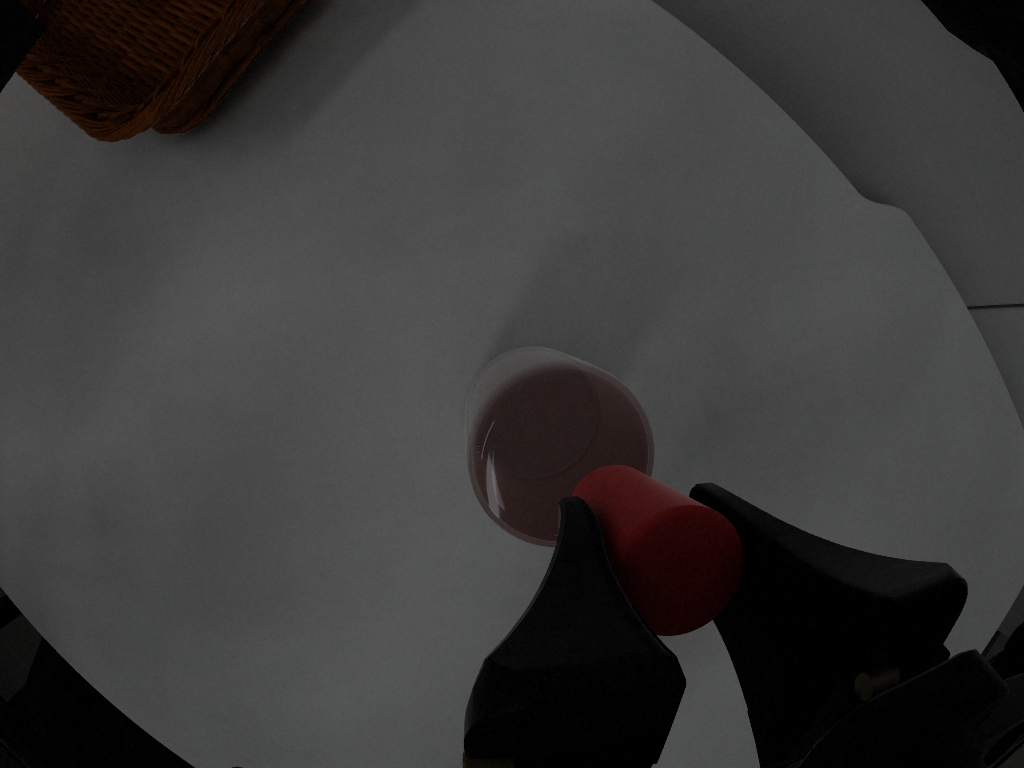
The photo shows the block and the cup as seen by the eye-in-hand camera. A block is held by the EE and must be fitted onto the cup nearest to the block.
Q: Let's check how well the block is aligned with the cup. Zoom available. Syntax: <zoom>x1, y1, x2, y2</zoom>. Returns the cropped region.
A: <zoom>420, 320, 830, 730</zoom>
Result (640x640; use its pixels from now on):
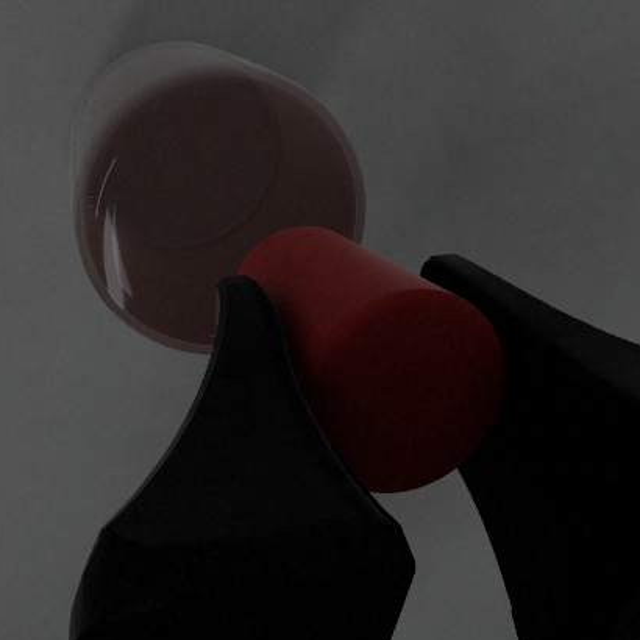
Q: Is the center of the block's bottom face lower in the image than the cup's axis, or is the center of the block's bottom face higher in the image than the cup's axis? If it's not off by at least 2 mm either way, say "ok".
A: lower
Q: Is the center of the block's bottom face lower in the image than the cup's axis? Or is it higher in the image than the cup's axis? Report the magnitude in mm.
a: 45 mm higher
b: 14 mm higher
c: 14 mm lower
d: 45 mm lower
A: c
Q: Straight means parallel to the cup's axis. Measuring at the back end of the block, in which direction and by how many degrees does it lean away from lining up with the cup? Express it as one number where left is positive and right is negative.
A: +1.9°
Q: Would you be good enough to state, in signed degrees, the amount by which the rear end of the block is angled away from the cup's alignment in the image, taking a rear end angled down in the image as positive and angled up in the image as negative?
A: -7.2°
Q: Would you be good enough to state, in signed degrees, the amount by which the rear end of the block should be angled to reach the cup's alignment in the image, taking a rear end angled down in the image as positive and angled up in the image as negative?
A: +7.2°
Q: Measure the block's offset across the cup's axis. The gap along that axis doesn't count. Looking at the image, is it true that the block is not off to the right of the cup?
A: No
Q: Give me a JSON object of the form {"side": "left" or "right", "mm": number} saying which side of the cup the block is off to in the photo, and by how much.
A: {"side": "right", "mm": 14}
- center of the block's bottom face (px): [301, 295]
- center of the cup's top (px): [229, 225]
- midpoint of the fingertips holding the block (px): [337, 312]
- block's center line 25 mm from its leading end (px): [336, 328]
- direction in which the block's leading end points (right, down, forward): [-0.03, 0.03, 1.00]
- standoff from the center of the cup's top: 3 mm
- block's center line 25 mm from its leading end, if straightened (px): [340, 346]
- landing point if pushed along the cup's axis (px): [297, 289]
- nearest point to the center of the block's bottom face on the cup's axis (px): [232, 229]
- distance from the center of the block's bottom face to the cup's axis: 20 mm
